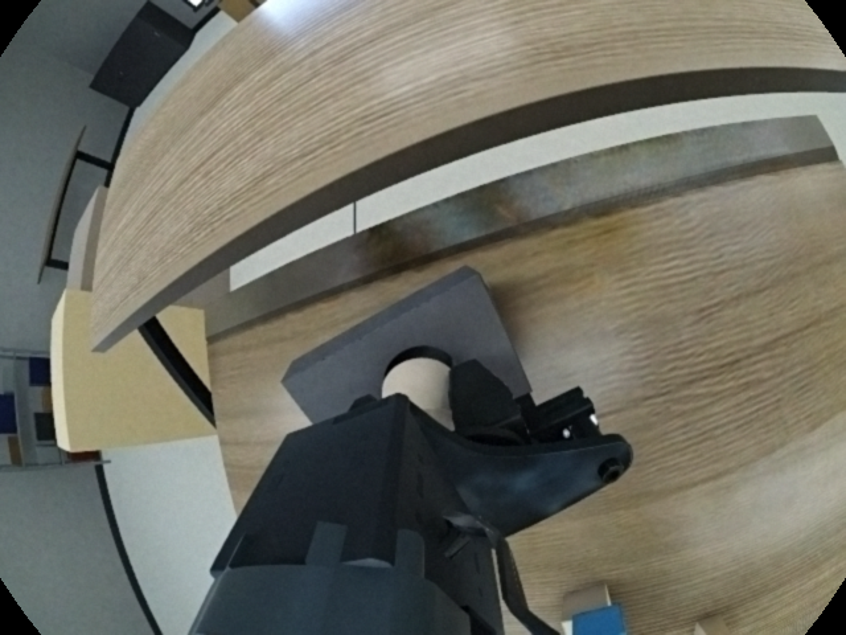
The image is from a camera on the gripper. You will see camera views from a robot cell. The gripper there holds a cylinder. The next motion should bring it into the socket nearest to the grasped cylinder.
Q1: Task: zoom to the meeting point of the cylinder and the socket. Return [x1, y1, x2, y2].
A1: [340, 280, 490, 430]
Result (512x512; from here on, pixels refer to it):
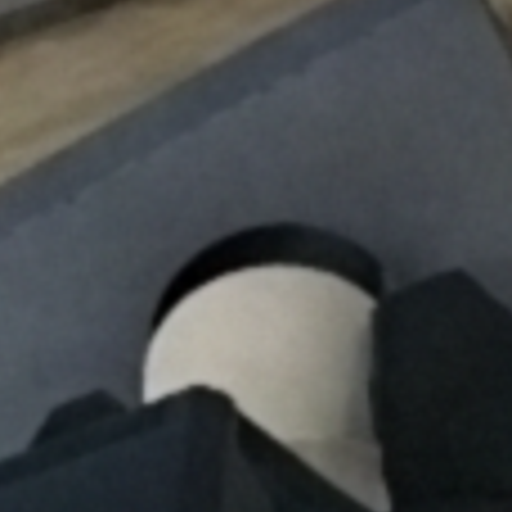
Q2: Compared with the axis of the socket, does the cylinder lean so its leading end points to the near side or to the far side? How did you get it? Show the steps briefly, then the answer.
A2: If it were straight, the cylinder would be seen about 29° from end-on
It's seen about 35° from end-on
Its back end leans 35 - 29 = 6° to the far side, so its leading end points to the near side
Answer: Near side
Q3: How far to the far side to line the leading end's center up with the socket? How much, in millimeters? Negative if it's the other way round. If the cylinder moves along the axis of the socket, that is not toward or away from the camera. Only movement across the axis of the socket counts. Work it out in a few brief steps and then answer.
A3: Leading end at (274, 374), socket at (278, 342)
Gap along the axis ≈ 11.6 mm
Pushed straight in, it lands at (263, 330)
Its miss has a component of 15.6 px to the near side
Scale that way ≈ 7.0 px/mm
Offset = 15.6 / 7.0 = 2.2 mm
Answer: 2.2
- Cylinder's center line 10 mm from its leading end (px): (278, 425)
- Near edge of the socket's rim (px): (248, 226)
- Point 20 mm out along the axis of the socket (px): (299, 422)
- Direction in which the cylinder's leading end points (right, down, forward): [-0.05, -0.39, 0.92]
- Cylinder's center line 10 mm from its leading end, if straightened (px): (285, 416)
